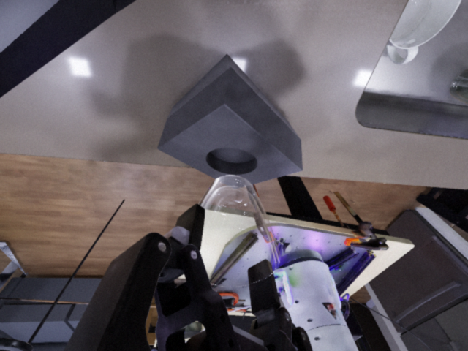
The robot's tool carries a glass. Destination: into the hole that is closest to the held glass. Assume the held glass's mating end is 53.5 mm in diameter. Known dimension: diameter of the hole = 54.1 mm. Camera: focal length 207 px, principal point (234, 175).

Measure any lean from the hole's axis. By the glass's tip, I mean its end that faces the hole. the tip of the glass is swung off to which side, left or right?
left

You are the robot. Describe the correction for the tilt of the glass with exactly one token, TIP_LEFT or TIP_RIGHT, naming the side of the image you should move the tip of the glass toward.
TIP_RIGHT

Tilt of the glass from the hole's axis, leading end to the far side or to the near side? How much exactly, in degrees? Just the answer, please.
27.5° to the far side

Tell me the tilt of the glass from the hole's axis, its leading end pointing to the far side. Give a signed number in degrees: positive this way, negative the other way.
27.5

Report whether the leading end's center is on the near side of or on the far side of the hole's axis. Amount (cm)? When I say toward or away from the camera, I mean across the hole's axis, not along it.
0.92 cm to the far side

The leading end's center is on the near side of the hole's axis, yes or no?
no

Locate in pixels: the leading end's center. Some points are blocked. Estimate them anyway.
(231, 192)

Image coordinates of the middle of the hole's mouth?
(231, 162)

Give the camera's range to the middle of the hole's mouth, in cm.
21.6 cm

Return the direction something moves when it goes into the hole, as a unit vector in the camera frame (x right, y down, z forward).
[0.10, -0.89, 0.45]

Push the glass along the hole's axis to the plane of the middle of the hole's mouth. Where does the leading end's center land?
(234, 167)
